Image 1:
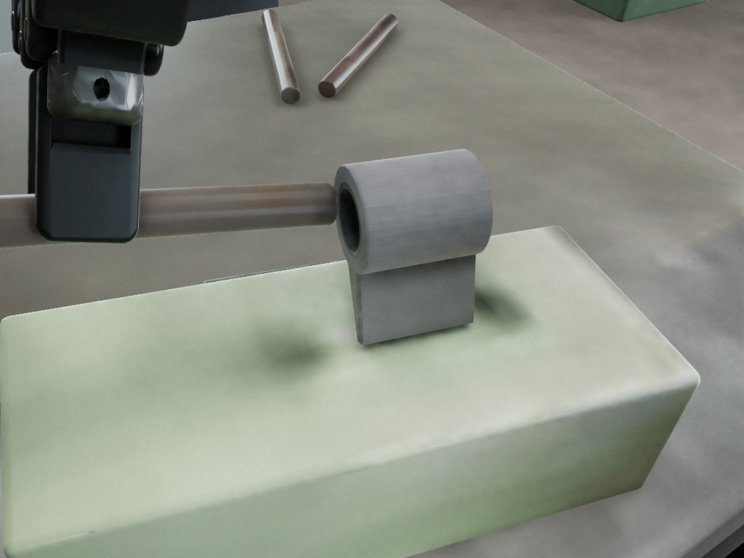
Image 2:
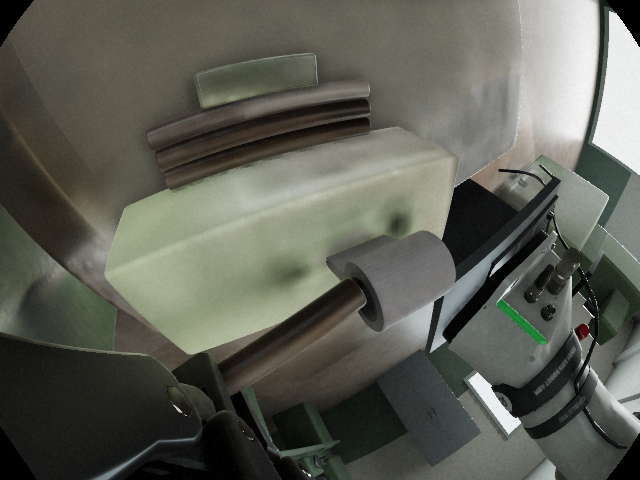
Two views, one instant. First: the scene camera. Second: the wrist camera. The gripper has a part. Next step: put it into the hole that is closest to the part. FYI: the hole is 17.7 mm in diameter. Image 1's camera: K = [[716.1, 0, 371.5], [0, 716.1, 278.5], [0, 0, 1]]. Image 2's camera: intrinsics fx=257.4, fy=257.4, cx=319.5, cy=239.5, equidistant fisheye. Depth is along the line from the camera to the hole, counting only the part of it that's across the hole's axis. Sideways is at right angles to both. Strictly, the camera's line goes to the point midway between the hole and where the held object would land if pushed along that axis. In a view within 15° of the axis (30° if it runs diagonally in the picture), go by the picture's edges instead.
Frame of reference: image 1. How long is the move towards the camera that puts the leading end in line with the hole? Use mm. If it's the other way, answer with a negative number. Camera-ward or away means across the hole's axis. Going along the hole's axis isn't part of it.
5.8

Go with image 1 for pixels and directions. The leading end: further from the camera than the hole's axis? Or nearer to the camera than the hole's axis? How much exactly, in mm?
5.8 mm further

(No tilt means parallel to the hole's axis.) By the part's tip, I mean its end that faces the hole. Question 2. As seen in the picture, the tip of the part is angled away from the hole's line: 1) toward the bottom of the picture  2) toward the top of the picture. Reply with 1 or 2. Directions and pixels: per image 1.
1

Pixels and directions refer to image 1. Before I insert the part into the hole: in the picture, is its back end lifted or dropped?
Lifted

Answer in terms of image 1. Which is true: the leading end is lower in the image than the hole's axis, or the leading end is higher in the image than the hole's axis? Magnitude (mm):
5.4 mm higher

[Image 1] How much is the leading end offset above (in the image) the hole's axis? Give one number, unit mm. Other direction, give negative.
5.4

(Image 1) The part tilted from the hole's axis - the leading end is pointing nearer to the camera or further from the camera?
further

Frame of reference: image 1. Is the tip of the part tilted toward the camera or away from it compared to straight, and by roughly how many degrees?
Away from the camera, 11.0°
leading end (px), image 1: (330, 203)
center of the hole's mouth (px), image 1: (349, 220)
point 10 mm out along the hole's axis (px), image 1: (314, 225)
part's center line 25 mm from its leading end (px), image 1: (244, 208)
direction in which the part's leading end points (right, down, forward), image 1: [0.88, -0.10, 0.46]
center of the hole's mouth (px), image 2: (362, 297)
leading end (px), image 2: (356, 290)
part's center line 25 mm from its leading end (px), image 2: (299, 331)
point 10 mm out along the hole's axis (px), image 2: (339, 308)
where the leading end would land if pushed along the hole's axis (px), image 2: (364, 286)
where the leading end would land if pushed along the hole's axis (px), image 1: (341, 202)
